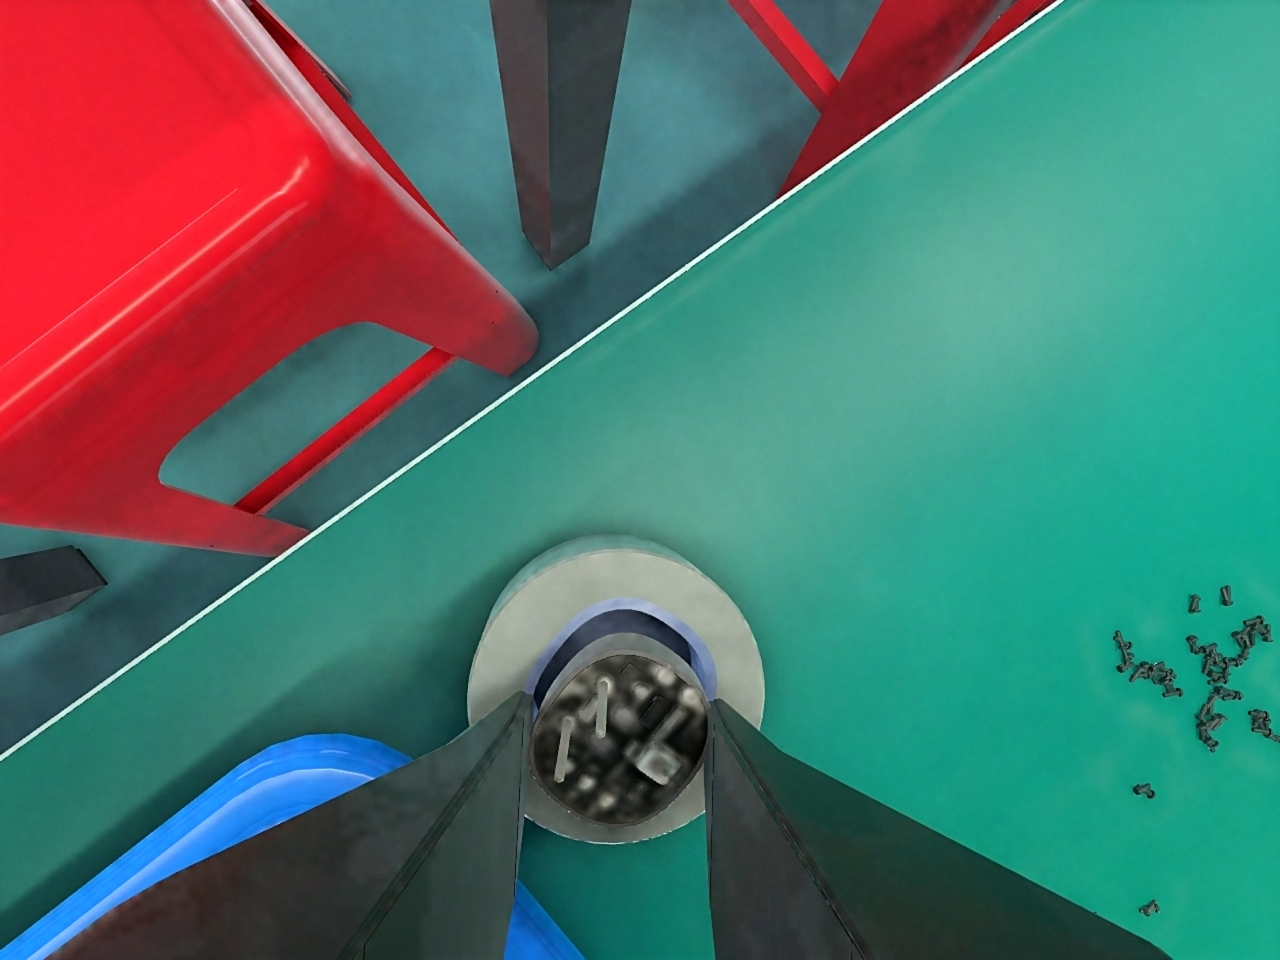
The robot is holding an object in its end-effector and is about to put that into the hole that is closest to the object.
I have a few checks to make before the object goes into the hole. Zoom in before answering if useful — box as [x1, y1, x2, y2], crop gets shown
[470, 540, 840, 910]
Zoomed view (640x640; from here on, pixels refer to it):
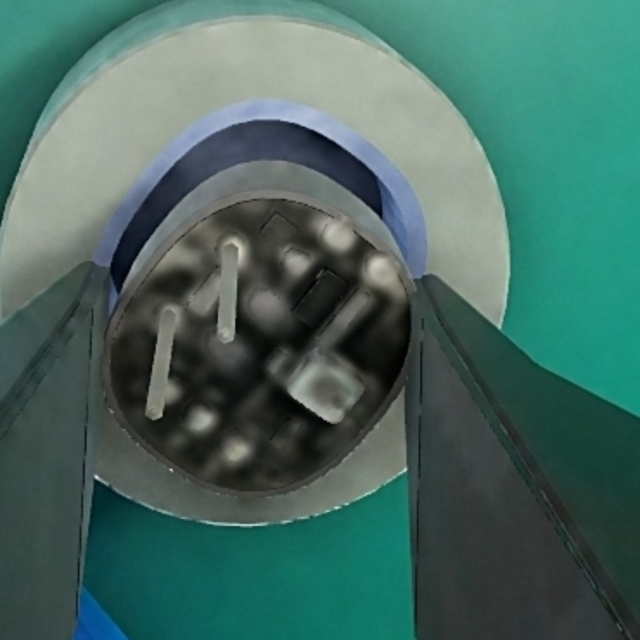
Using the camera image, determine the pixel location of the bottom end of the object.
[261, 294]
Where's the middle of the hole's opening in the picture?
[258, 274]
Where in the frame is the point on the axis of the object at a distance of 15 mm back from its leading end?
[260, 374]
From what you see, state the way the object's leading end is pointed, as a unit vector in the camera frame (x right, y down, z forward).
[-0.02, -0.14, 0.99]
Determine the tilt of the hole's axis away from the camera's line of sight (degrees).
18
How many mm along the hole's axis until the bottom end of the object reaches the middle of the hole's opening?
4.1 mm
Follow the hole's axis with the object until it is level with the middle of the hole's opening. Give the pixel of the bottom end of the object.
[257, 280]
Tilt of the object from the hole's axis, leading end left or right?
right
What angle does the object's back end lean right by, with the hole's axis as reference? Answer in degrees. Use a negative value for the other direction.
-6
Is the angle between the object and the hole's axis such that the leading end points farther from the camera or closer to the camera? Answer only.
closer
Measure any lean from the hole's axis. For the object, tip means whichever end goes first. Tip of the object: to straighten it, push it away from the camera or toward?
Away
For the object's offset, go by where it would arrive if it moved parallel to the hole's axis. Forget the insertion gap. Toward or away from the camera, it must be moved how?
Toward the camera
